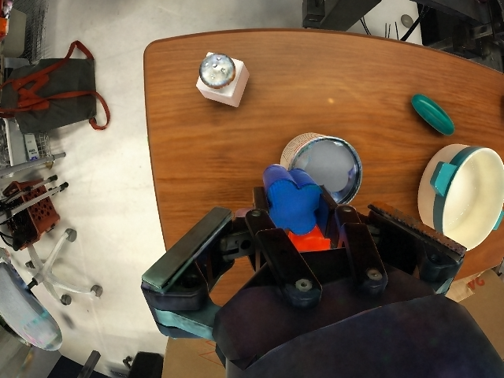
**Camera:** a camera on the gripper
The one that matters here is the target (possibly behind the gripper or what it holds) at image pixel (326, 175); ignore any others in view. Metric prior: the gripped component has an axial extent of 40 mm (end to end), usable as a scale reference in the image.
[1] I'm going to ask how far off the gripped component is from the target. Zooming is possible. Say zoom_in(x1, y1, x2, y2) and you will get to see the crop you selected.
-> zoom_in(170, 50, 410, 290)
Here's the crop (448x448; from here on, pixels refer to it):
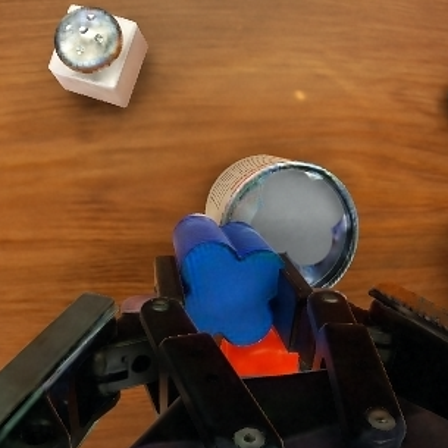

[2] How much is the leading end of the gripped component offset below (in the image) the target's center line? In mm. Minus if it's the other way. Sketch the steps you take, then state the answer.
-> Leading end at [211, 259], target at [292, 235]
Gap along the axis ≈ 2.7 mm
Pushed straight in, it lands at [210, 257]
Its miss has a component of 22.2 px down in the image
Scale that way ≈ 2.27 px/mm
Offset = 22.2 / 2.27 = 9.8 mm
So: +9.8

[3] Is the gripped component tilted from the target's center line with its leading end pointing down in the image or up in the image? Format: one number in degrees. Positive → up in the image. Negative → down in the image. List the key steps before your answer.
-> Leading end at [211, 259]
30 mm back along its center line: [224, 286]
If it were straight, that would be at [222, 281]
The difference has a component of 4.2 px down in the image
At about 2.64 px/mm, that's 4.2 / 2.64 = 1.6 mm
Its back end leans asin(1.6 / 30) = 3° that way, so its leading end points up in the image
So: +3

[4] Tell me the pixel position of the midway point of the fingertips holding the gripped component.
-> [219, 277]

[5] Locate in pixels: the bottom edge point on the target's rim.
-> [286, 298]

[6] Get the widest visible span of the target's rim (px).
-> 131

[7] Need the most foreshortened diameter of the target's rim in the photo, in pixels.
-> 122

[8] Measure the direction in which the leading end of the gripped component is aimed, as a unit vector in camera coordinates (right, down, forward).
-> [-0.04, -0.32, 0.95]
